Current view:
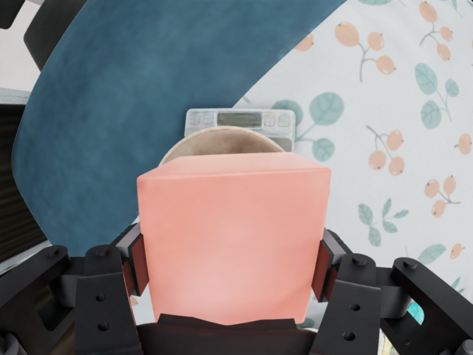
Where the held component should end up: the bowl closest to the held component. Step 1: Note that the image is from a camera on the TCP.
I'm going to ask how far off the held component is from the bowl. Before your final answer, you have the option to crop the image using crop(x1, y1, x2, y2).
crop(140, 0, 420, 280)
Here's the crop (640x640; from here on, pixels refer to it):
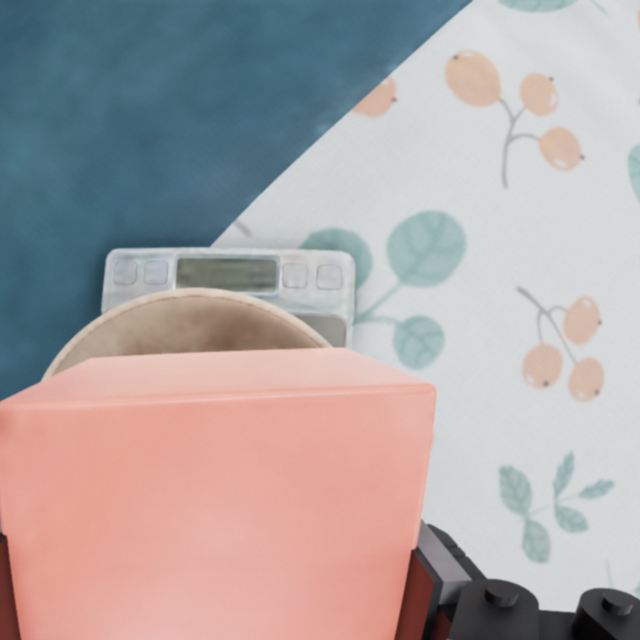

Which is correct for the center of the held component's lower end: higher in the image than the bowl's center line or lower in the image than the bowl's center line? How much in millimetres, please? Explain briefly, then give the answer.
Leading end at (212, 481), bowl at (191, 486)
Gap along the axis ≈ 7.6 mm
Pushed straight in, it lands at (217, 473)
Its miss has a component of 14.2 px toward the top of the picture
Scale that way ≈ 3.16 px/mm
Offset = 14.2 / 3.16 = 4.5 mm
So: Higher, 4.5 mm

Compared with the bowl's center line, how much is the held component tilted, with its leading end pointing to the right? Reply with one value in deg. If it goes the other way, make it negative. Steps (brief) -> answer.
Leading end at (212, 481)
50 mm back along its center line: (208, 563)
If it were straight, that would be at (165, 558)
The difference has a component of 42.0 px to the right
At about 4.91 px/mm, that's 42.0 / 4.91 = 8.6 mm
Its back end leans asin(8.6 / 50) = 10° that way, so its leading end points to the left
So: -10

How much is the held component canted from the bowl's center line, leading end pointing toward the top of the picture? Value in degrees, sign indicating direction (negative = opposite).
1
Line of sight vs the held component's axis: 19°
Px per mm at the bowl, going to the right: 3.2
